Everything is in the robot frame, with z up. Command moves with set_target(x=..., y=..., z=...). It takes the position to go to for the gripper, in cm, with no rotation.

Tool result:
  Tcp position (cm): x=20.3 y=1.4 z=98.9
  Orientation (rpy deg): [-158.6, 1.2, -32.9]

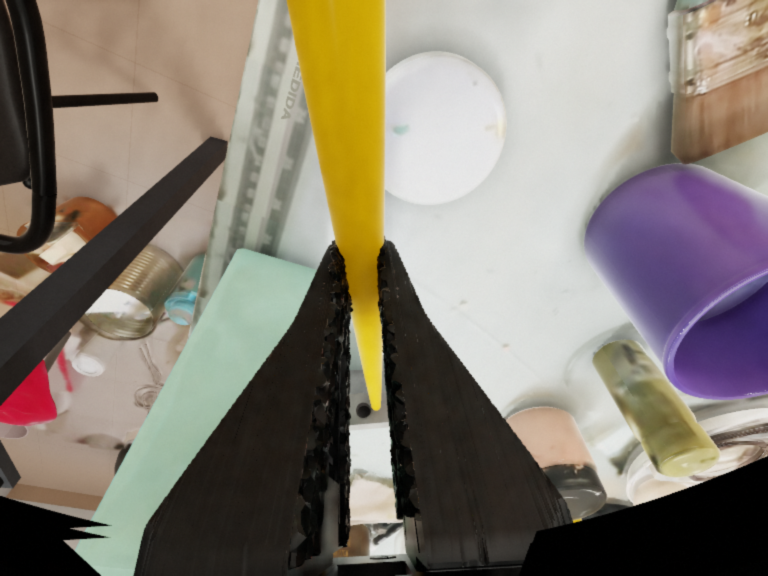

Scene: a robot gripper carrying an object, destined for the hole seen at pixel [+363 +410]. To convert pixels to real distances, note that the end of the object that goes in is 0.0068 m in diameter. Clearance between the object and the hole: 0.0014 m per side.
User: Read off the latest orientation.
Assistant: [-158.6, 1.2, -32.9]
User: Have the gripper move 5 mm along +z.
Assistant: set_target(x=20.3, y=1.4, z=99.4)
